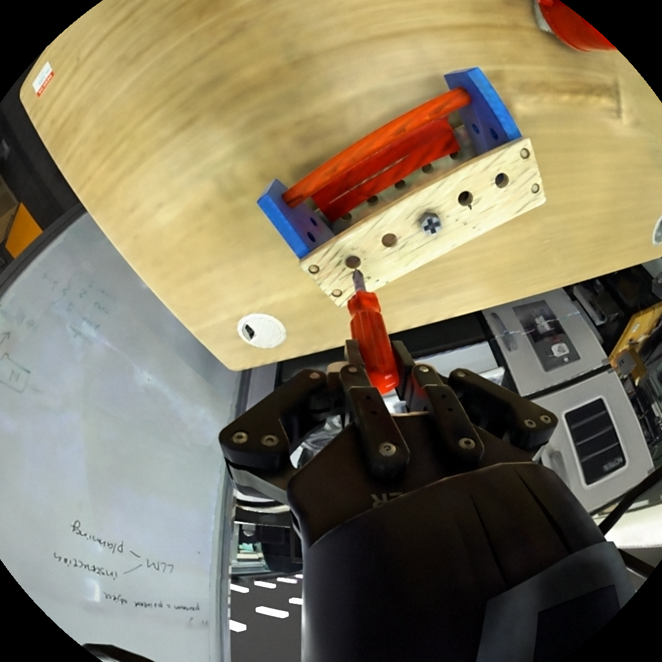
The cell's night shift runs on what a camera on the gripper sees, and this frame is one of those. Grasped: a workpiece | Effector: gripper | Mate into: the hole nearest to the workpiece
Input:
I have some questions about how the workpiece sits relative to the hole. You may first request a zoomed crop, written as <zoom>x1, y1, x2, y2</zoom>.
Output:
<zoom>310, 210, 410, 310</zoom>
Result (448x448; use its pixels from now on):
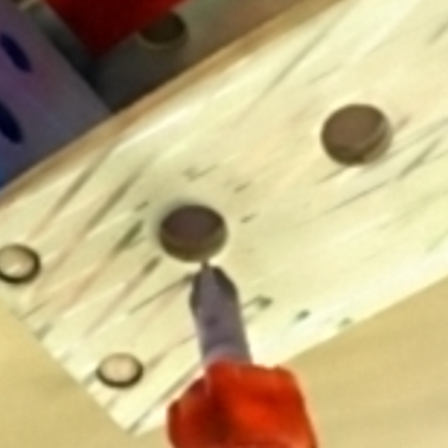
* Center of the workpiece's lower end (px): x=208, y=270
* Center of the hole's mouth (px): x=194, y=234
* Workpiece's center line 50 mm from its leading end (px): x=235, y=402
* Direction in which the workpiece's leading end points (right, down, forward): [-0.02, -0.64, 0.77]
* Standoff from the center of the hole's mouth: 9.4 mm
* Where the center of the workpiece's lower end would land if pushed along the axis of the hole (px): x=204, y=245
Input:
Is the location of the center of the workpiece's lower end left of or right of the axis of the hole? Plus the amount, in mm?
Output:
Right, 1.9 mm
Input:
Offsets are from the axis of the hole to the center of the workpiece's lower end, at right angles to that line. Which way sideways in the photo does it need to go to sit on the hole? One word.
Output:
left
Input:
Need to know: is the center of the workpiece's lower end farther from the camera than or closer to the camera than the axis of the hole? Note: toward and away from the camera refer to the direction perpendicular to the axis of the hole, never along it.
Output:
Farther
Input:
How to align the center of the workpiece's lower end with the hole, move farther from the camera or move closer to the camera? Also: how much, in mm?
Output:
Closer, 3.2 mm
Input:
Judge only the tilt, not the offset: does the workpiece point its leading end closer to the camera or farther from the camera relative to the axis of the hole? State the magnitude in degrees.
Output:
Farther, 7°
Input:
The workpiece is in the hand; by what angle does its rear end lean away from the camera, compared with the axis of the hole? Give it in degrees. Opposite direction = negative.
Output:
-7
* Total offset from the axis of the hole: 3.7 mm
